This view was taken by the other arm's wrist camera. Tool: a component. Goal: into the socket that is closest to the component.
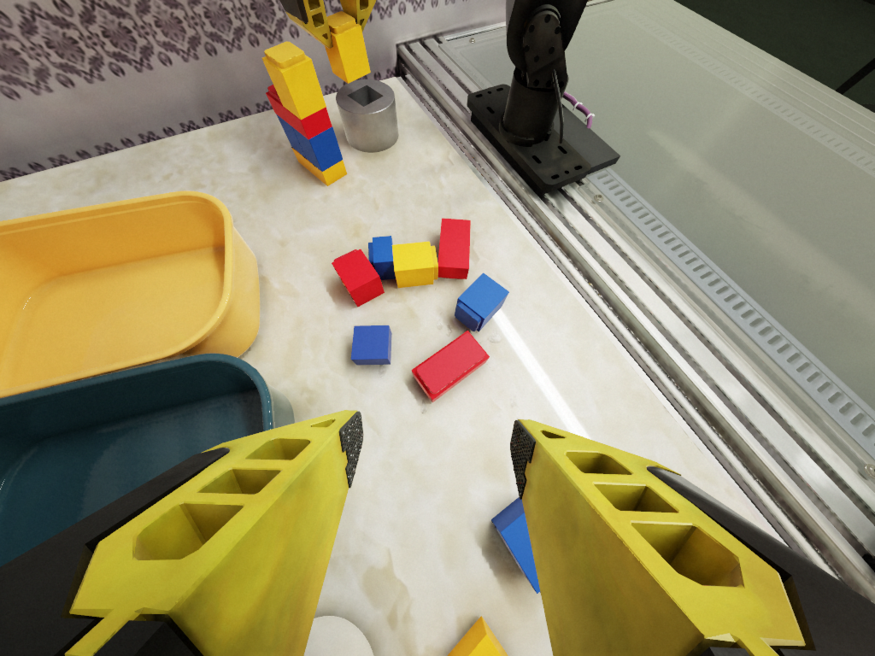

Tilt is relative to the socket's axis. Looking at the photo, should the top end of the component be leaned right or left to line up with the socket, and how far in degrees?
Right, 3°

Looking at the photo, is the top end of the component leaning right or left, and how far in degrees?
Left, 3°

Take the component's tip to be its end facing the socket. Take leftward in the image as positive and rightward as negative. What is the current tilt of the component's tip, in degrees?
-3°

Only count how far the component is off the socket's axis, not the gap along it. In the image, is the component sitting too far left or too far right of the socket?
Left

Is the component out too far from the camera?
No

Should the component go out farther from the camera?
Yes
